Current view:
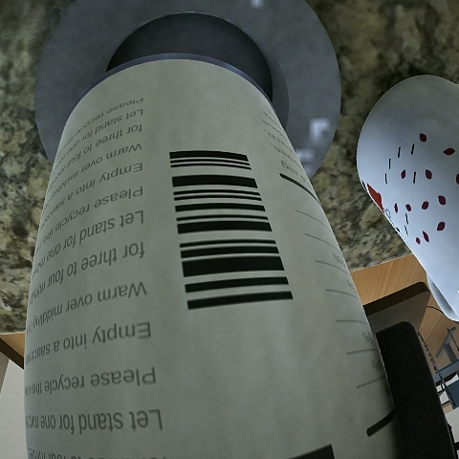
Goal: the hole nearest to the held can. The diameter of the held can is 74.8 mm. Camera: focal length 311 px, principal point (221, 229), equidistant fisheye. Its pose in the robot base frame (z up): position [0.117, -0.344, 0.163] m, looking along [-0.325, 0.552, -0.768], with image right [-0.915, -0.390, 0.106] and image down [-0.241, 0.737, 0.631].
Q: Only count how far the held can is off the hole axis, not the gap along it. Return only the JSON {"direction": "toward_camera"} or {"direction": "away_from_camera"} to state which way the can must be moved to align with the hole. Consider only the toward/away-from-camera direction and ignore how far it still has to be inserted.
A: {"direction": "toward_camera"}

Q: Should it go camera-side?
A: Yes.

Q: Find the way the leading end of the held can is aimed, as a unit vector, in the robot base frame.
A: [0.18, -0.22, -0.96]

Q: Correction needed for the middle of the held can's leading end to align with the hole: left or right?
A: Right

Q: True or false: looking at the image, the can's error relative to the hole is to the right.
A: False

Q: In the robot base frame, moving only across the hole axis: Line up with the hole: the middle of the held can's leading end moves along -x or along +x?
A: -x

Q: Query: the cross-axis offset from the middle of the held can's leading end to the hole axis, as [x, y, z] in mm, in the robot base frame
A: [-2.9, -9.4, 0.0]

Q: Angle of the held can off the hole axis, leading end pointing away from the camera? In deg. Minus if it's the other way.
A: -15

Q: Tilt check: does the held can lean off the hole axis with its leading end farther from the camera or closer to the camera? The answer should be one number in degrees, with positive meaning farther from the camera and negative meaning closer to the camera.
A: -15

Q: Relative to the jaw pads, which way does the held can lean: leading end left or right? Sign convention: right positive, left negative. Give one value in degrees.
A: 0

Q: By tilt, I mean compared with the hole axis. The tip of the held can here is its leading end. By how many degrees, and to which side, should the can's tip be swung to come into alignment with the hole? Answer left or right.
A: 6 degrees, right

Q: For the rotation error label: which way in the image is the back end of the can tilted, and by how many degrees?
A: Right, 6°

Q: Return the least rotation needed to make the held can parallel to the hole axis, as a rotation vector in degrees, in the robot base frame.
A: [13, 10, 0]

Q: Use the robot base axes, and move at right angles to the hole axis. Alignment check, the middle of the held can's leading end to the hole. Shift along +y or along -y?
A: -y
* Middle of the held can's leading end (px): (171, 156)
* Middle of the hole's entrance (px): (188, 115)
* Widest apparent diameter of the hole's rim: 202 px
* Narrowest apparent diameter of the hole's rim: 187 px
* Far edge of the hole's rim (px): (185, 200)
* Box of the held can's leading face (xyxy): [60, 53, 278, 223]
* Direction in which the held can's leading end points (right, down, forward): [-0.18, -0.81, 0.56]
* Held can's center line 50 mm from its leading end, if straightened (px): (165, 263)
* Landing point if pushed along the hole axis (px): (173, 134)
